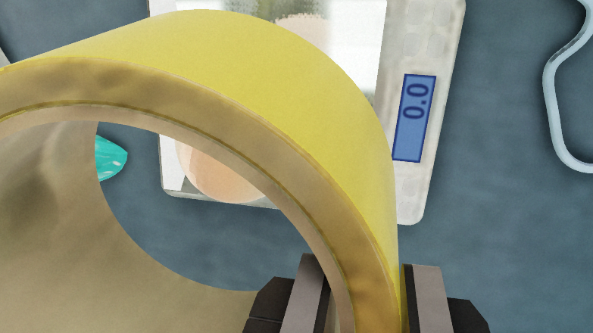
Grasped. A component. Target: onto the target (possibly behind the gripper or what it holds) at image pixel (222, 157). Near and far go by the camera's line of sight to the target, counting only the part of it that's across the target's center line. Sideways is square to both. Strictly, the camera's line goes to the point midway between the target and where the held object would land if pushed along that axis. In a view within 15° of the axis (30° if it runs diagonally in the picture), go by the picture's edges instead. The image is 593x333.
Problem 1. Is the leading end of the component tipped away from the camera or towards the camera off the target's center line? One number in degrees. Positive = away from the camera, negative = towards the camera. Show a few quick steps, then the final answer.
If it were straight, the component would be seen about 36° from end-on
It's seen about 35° from end-on
Its rear end leans 36 - 35 = 1° towards the camera, so its leading end points away from the camera
So: 1
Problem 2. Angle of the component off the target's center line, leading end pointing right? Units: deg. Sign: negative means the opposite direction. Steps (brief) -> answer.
Leading end at (219, 183)
50 mm back along its center line: (137, 306)
If it were straight, that would be at (141, 310)
The difference has a component of 5.7 px left
At about 5.03 px/mm, that's 5.7 / 5.03 = 1.1 mm
Its rear end leans asin(1.1 / 50) = 1° that way, so its leading end points right
So: 1
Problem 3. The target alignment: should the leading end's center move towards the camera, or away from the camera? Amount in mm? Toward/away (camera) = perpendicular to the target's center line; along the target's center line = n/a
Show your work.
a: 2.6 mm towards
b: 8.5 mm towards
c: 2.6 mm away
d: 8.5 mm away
Leading end at (219, 183), target at (222, 157)
Gap along the axis ≈ 16.5 mm
Pushed straight on, it lands at (235, 157)
Its miss has a component of 6.6 px towards the camera
Scale that way ≈ 2.55 px/mm
Offset = 6.6 / 2.55 = 2.6 mm
So: c
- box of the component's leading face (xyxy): [64, 9, 395, 315]
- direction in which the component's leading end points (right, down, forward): [0.19, -0.38, 0.90]
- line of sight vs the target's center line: 33 deg
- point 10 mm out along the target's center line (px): (213, 172)
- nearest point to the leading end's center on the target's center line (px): (205, 182)
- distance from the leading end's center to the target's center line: 4.3 mm
